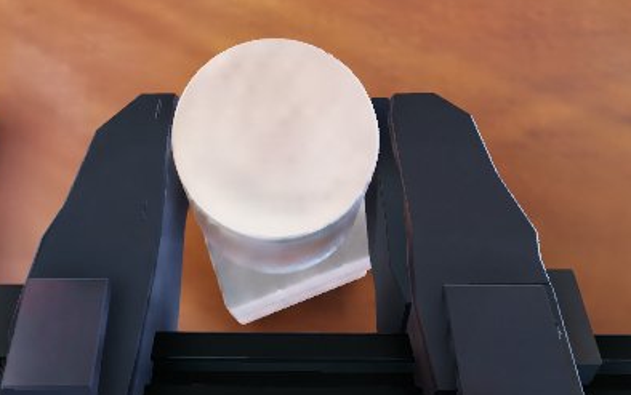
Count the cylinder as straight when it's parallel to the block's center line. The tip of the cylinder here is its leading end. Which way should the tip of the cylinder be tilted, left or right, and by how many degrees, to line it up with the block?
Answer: Right, 4 degrees
